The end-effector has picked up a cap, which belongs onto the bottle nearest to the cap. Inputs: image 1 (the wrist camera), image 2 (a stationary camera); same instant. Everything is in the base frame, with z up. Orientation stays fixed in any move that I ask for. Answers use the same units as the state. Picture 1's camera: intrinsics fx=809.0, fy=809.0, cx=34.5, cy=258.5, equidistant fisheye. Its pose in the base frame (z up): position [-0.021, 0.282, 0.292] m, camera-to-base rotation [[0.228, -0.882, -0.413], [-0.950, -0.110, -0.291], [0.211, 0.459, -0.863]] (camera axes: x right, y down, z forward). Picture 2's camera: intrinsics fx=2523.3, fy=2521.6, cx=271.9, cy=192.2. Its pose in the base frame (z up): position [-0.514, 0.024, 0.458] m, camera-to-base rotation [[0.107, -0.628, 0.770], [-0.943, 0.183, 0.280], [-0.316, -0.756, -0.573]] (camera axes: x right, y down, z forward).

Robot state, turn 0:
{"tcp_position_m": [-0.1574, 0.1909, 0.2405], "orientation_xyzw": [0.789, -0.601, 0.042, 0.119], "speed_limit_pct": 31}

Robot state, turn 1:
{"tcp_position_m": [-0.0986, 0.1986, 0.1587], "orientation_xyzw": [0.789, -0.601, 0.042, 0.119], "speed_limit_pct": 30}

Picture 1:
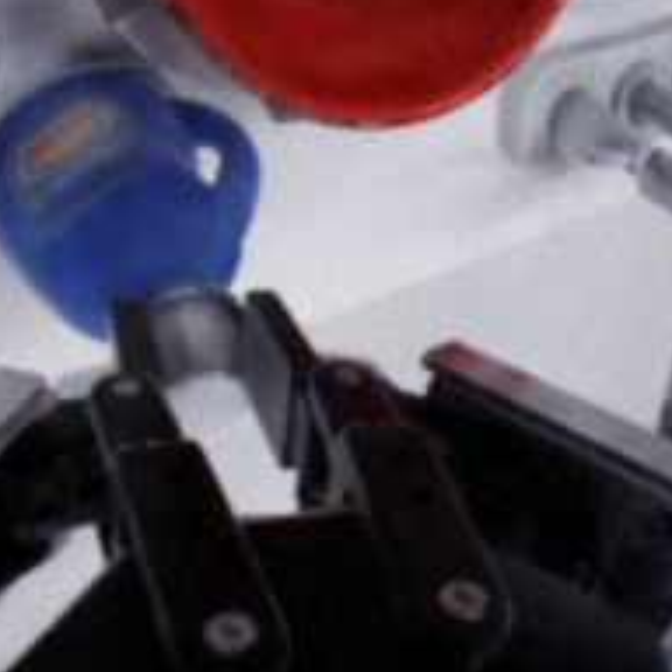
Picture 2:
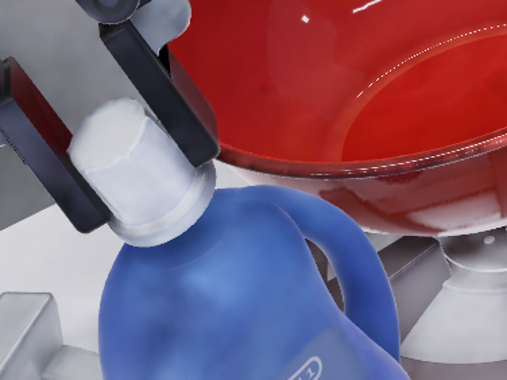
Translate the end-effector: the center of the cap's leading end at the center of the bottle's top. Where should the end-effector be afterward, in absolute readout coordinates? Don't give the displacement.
[-0.0965, 0.1997, 0.1473]
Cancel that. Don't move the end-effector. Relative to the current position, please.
[0.0000, 0.0000, 0.0000]
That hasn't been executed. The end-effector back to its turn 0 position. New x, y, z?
[-0.1574, 0.1909, 0.2405]
